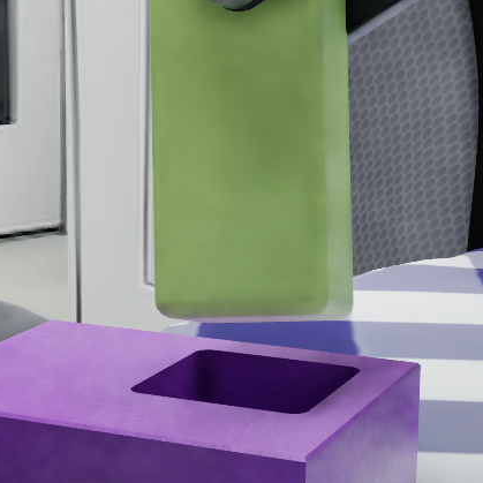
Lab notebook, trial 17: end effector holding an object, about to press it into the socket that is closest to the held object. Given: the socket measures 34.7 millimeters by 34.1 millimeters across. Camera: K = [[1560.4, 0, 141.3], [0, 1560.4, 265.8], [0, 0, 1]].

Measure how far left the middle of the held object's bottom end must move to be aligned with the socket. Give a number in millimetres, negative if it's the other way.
2

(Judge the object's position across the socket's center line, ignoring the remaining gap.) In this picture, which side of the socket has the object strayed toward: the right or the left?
It has strayed toward the right.

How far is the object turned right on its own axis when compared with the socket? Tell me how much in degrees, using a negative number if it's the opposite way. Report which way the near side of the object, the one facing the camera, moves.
9

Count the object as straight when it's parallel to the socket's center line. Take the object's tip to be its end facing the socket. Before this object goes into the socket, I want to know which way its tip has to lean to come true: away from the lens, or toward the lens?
Away from the lens

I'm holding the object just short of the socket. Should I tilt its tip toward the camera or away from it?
Away from the camera.

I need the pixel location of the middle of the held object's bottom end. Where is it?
[257, 319]

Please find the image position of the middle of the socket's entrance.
[248, 379]

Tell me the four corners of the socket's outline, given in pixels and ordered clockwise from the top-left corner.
[124, 391], [201, 348], [365, 368], [302, 415]

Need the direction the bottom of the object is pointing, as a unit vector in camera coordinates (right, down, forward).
[0.01, 1.00, -0.07]

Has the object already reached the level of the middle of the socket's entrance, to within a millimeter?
no

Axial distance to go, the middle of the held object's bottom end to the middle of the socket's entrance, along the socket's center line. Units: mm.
12 mm

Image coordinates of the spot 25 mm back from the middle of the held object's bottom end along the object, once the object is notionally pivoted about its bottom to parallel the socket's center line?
[260, 184]

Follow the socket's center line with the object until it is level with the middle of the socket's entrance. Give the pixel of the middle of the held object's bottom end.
[256, 381]

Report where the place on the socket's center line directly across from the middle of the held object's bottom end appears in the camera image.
[249, 318]

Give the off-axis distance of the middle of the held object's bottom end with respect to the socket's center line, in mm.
2
